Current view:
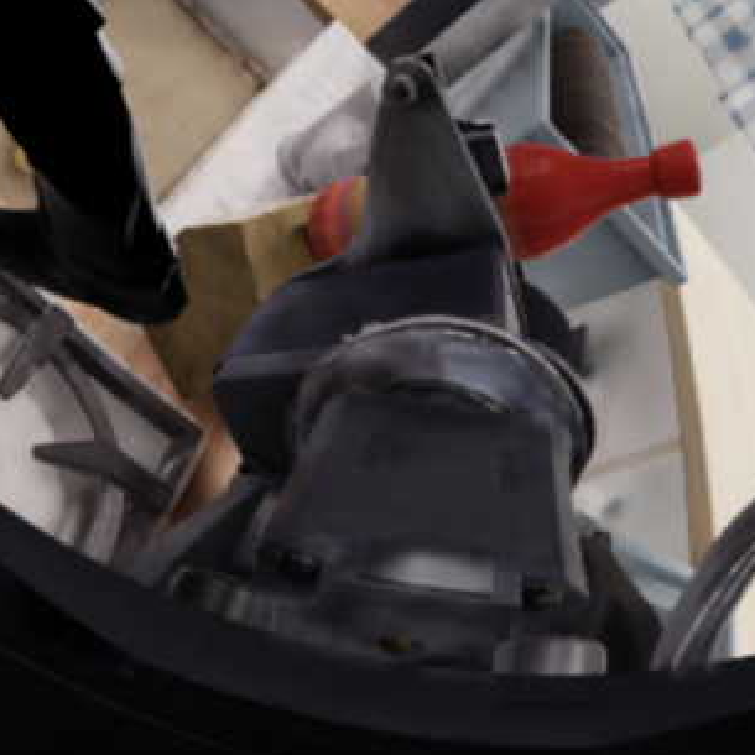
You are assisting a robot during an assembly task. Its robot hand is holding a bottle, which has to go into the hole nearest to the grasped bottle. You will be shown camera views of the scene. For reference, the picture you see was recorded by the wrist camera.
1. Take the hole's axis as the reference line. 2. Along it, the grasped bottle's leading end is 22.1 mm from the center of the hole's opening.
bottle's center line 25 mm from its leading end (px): [399, 223]
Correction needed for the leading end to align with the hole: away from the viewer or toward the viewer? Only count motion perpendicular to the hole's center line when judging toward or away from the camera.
away
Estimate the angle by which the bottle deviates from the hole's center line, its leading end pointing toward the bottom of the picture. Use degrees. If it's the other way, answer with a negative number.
2
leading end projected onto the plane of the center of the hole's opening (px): [278, 240]
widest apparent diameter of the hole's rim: 93 px
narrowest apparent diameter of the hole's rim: 57 px
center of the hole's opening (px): [311, 269]
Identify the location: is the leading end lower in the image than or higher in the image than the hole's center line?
higher
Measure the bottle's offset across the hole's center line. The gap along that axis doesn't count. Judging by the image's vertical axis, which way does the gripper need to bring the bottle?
Down
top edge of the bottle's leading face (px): [324, 191]
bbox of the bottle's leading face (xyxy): [305, 191, 352, 278]
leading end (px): [329, 234]
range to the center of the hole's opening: 23.3 cm
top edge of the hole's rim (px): [306, 222]
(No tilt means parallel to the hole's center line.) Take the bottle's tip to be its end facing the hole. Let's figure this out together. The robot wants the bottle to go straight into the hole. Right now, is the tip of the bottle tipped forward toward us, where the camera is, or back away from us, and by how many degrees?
Forward toward us, 5 degrees.
